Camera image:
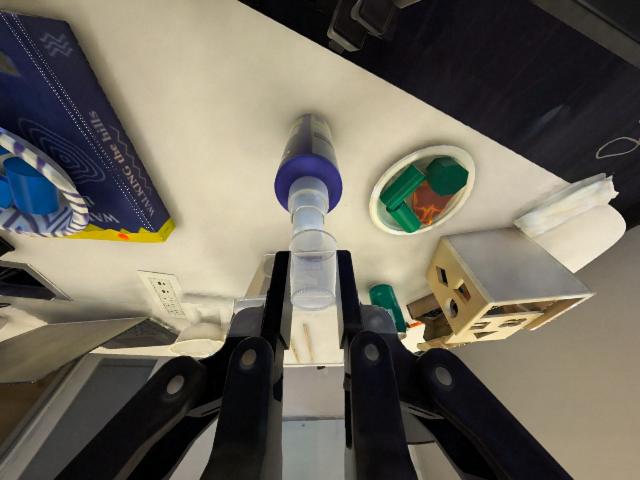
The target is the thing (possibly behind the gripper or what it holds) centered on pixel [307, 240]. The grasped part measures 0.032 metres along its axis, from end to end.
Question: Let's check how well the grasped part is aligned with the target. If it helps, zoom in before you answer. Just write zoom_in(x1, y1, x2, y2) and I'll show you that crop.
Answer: zoom_in(260, 210, 370, 320)
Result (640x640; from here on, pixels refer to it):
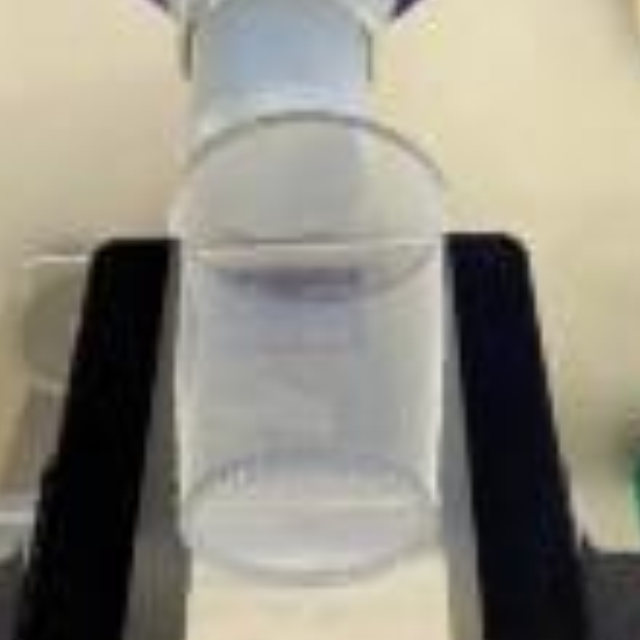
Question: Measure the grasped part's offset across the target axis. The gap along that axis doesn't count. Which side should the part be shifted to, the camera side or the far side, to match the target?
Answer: The camera side, 3 mm.
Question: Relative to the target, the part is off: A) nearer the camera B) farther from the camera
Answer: B
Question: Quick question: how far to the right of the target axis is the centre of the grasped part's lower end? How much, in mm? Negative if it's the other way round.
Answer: +3
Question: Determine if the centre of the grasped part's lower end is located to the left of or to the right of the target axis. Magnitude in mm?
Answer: right, 3 mm
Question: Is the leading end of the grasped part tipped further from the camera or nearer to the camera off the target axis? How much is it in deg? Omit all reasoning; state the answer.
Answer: nearer, 0.3 degrees
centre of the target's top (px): (275, 177)
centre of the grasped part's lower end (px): (311, 213)
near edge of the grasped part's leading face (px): (314, 108)
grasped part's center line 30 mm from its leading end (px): (308, 511)
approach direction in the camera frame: [-0.03, -0.70, 0.72]
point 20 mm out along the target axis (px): (270, 354)
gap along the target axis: 2 mm
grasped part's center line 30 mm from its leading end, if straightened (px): (312, 510)
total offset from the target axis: 4 mm
